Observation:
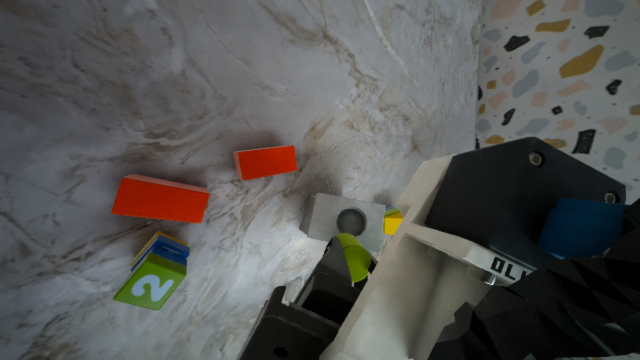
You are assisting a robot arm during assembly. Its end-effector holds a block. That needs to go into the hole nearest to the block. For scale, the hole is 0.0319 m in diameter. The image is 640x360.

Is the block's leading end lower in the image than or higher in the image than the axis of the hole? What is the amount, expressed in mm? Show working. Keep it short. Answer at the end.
Leading end at [344, 247], hole at [351, 221]
Gap along the axis ≈ 12.3 mm
Pushed straight in, it lands at [344, 247]
Its miss has a component of 25.8 px toward the bottom of the picture
Scale that way ≈ 1.01 px/mm
Offset = 25.8 / 1.01 = 25.5 mm
So: lower, 25.5 mm

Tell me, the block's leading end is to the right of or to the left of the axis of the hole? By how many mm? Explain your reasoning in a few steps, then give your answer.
Leading end at [344, 247], hole at [351, 221]
Gap along the axis ≈ 12.3 mm
Pushed straight in, it lands at [344, 247]
Its miss has a component of 8.6 px to the left
Scale that way ≈ 0.98 px/mm
Offset = 8.6 / 0.98 = 8.8 mm
So: left, 8.8 mm

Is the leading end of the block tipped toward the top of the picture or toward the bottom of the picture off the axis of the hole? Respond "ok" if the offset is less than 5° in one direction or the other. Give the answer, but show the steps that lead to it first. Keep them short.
Leading end at [344, 247]
30 mm back along its center line: [351, 260]
If it were straight, that would be at [346, 249]
The difference has a component of 11.0 px toward the bottom of the picture
At about 1.34 px/mm, that's 11.0 / 1.34 = 8.2 mm
Its back end leans asin(8.2 / 30) = 16° that way, so its leading end points toward the top of the picture
So: up

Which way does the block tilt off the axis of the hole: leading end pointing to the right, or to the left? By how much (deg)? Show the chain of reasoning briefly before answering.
Leading end at [344, 247]
30 mm back along its center line: [351, 260]
If it were straight, that would be at [346, 249]
The difference has a component of 4.6 px to the right
At about 1.27 px/mm, that's 4.6 / 1.27 = 3.6 mm
Its back end leans asin(3.6 / 30) = 7° that way, so its leading end points to the left
So: left, 7°
